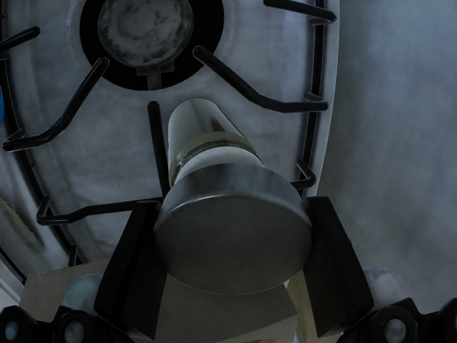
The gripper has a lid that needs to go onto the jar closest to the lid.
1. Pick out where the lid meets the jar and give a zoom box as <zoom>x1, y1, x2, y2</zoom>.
<zoom>80, 40, 320, 280</zoom>
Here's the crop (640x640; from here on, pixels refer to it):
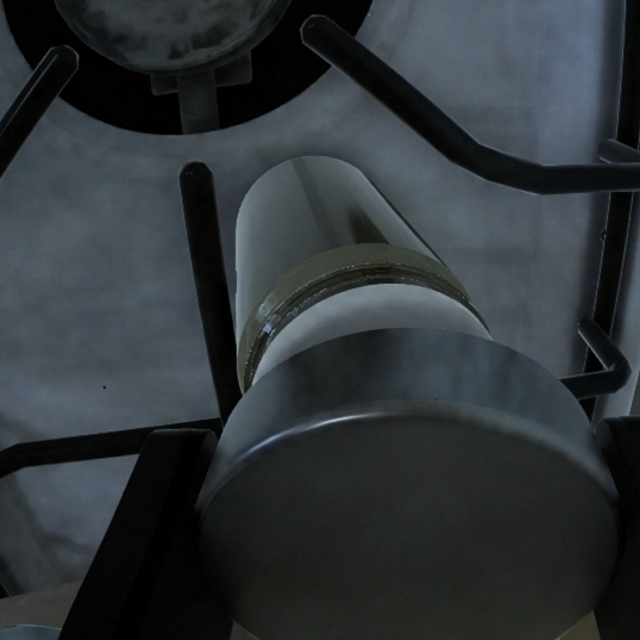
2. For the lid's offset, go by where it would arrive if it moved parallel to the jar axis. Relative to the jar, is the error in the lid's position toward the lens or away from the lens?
Toward the lens
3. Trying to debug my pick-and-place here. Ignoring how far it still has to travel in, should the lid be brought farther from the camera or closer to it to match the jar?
Farther
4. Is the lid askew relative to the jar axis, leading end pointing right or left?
Right
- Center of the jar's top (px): (384, 417)
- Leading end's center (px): (407, 494)
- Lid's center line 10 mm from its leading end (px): (408, 561)
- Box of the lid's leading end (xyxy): [218, 326, 596, 601]
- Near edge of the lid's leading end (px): (347, 331)
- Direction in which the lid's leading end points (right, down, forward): [0.01, -0.51, 0.86]
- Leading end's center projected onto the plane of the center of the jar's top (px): (370, 396)
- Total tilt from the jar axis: 15 deg
